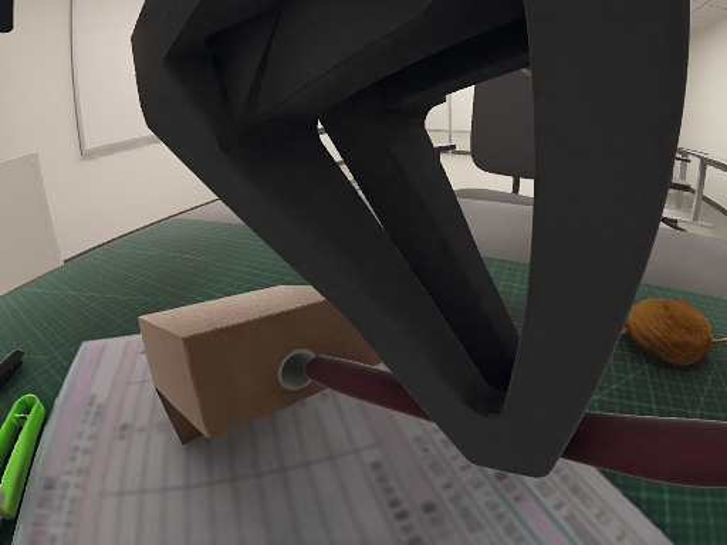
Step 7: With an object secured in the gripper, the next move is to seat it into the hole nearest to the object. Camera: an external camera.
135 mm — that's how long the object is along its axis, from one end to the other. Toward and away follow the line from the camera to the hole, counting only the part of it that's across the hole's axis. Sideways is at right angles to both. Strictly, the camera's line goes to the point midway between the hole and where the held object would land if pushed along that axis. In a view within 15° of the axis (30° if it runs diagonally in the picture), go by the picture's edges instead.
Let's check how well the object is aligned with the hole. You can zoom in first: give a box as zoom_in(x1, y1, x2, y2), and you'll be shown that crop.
zoom_in(270, 300, 420, 450)
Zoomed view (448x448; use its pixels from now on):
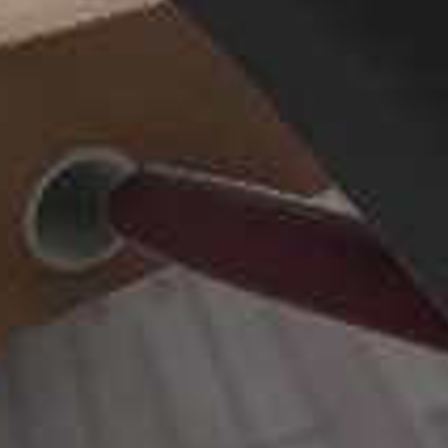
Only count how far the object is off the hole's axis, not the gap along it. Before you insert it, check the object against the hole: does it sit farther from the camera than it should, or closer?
Farther
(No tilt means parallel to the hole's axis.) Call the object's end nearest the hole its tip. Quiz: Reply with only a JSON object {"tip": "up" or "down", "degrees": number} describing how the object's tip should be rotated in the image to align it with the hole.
{"tip": "down", "degrees": 2}
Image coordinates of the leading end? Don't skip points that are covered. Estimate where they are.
[123, 198]
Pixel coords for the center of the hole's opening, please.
[86, 209]
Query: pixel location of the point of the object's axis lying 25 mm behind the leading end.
[346, 267]
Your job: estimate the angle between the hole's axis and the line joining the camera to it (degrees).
37 degrees
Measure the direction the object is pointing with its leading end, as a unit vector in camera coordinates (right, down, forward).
[-0.71, -0.02, 0.70]
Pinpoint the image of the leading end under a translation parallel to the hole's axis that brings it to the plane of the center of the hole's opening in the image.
[107, 193]
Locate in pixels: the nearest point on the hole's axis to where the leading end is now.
[101, 214]
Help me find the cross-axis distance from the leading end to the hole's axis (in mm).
3 mm
